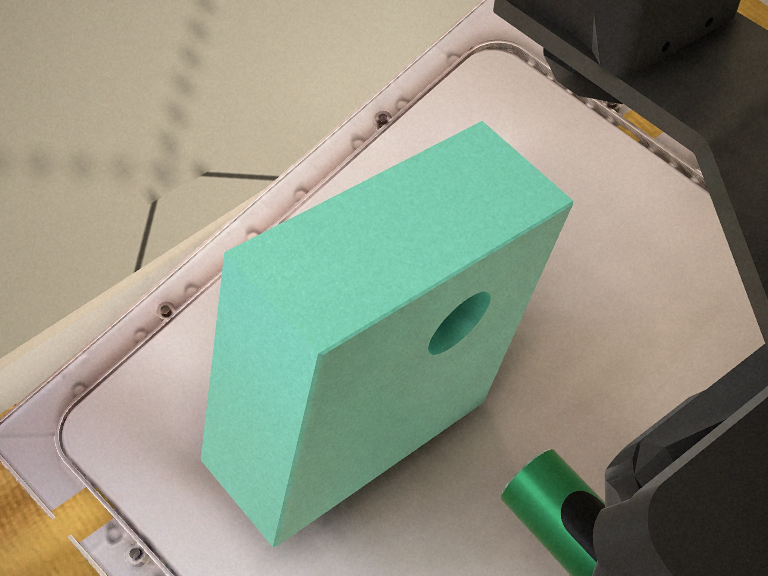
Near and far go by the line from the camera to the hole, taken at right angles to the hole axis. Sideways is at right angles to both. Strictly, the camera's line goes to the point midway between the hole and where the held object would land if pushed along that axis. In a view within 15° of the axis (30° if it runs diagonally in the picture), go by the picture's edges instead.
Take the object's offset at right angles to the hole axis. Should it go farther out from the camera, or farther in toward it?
Farther in toward the camera, 1.3 mm.
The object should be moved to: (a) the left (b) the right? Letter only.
b
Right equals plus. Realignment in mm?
13.1 mm
